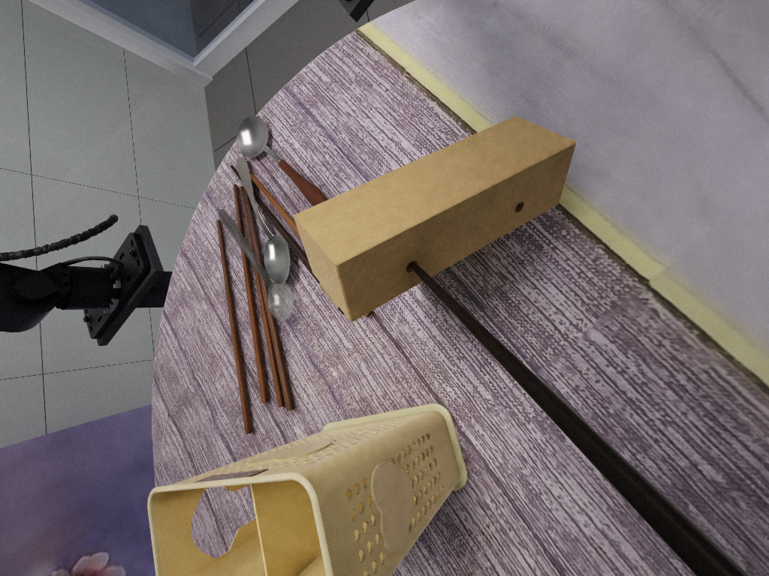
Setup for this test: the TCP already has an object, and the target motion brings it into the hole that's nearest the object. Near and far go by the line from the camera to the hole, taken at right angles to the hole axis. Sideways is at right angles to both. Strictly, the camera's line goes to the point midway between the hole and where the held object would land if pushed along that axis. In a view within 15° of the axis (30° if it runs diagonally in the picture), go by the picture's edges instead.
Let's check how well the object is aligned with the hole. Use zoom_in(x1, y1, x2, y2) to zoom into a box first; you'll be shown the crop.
zoom_in(380, 210, 480, 310)
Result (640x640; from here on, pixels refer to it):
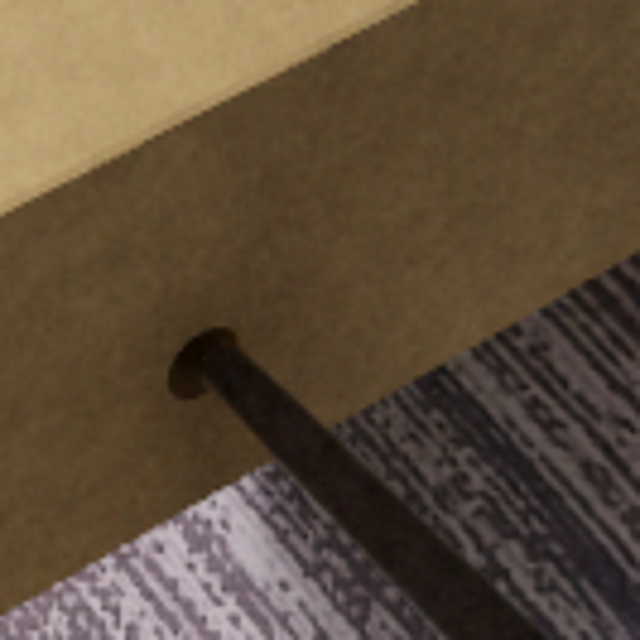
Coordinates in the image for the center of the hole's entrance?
(203, 363)
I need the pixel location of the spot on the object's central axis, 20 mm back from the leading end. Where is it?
(350, 493)
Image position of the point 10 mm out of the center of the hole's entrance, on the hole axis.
(283, 439)
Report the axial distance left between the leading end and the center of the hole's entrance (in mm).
1.3
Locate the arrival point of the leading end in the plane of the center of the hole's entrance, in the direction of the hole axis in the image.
(209, 352)
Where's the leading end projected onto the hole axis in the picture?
(213, 373)
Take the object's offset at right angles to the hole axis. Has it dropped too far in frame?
No
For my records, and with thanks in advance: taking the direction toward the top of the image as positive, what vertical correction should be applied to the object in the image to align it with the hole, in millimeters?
-1.0 mm
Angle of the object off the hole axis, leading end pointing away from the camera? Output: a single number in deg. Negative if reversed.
14
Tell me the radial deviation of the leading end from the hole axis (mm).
1.0
